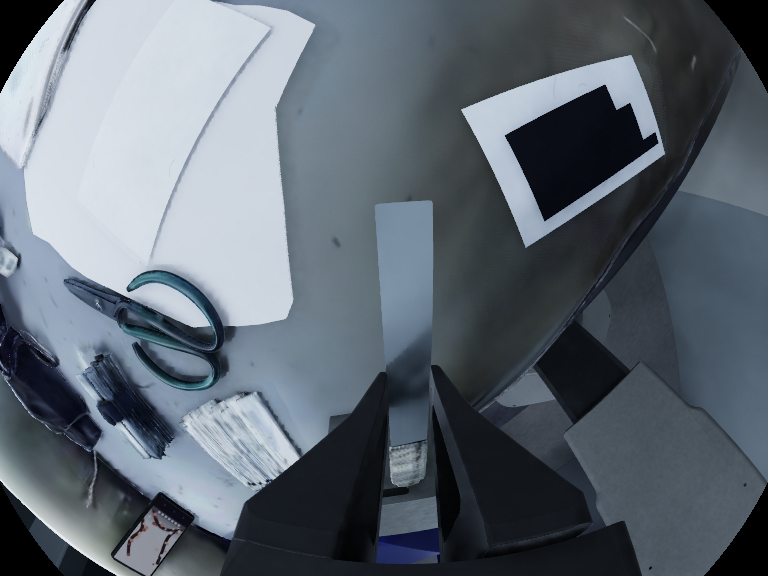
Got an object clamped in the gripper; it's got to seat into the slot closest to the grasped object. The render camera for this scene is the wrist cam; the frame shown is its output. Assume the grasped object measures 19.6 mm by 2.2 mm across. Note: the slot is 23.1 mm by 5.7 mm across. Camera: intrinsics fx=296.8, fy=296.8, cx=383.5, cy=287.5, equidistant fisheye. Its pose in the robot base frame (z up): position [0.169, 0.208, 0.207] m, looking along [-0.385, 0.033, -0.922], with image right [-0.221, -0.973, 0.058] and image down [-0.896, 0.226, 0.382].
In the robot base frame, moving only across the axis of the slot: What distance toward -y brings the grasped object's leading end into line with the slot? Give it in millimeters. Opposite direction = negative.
-12

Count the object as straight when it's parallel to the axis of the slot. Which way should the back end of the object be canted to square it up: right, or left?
It should be canted left.

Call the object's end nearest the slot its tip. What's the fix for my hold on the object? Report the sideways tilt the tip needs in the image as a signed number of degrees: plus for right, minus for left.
9°

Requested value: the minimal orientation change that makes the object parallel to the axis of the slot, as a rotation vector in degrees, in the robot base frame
[0, 1, 9]

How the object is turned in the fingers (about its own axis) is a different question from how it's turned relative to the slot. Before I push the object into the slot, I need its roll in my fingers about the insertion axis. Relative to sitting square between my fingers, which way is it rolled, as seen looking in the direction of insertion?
Counterclockwise

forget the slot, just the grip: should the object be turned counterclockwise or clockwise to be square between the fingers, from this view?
clockwise

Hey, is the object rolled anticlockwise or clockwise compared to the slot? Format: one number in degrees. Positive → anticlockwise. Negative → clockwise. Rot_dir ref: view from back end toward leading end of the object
8

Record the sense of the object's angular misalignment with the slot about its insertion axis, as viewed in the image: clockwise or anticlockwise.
anticlockwise

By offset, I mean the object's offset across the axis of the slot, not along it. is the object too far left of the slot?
no

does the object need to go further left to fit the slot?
yes

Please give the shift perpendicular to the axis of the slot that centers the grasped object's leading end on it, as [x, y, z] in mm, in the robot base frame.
[0.1, 11.7, 1.6]

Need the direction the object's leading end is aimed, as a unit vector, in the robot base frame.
[-0.99, 0.17, -0.02]

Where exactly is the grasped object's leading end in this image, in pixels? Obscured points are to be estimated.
[408, 484]

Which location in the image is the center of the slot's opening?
[389, 492]

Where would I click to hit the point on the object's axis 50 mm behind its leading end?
[408, 434]

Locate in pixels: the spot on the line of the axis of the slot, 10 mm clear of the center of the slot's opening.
[386, 485]

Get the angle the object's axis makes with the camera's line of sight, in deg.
28°

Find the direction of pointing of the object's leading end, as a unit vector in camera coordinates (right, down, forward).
[0.05, 0.91, 0.40]

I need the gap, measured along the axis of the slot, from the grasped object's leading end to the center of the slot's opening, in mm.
3 mm

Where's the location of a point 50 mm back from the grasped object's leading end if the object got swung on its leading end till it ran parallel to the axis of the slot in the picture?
[391, 435]

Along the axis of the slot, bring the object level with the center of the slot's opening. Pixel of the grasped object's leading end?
[409, 487]
